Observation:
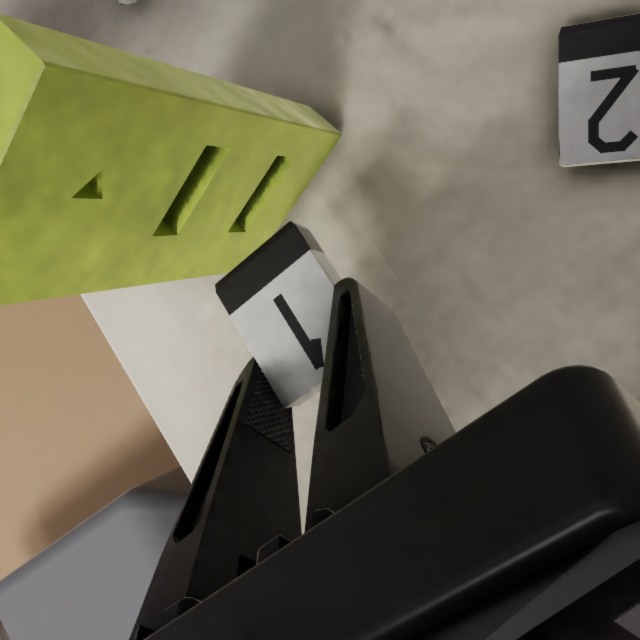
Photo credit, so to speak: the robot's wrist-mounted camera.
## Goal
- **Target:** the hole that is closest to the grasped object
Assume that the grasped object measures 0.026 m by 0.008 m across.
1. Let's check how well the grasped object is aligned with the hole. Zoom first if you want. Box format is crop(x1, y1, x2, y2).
crop(90, 80, 420, 410)
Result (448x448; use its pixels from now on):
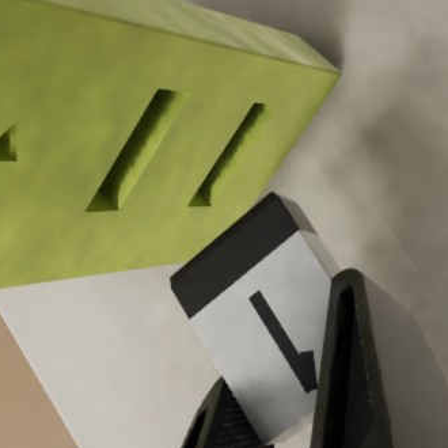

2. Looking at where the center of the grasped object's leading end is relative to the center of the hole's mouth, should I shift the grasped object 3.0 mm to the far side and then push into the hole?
No. Swing the grasped object's tail end 13° toward the top of the picture, pivoting on its leading end. Turn it 9° counterclockwise, as seen from its tail end. Then make that move, and guide it straight in.

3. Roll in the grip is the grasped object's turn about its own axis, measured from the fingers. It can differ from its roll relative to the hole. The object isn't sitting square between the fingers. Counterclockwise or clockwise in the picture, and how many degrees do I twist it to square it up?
Counterclockwise, 7°

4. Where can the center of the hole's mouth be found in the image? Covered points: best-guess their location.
(137, 153)

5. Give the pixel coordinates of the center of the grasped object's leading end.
(228, 237)

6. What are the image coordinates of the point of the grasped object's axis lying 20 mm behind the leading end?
(285, 329)

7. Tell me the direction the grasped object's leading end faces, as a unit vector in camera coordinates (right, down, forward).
[-0.52, -0.82, 0.26]

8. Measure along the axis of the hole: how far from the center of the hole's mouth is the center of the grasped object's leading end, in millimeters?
25.9 mm

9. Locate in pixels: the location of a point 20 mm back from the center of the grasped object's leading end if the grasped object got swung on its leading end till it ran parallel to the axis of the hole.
(306, 313)

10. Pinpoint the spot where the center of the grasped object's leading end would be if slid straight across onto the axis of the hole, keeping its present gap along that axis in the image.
(230, 243)

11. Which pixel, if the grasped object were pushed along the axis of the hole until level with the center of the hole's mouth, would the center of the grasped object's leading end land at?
(133, 145)
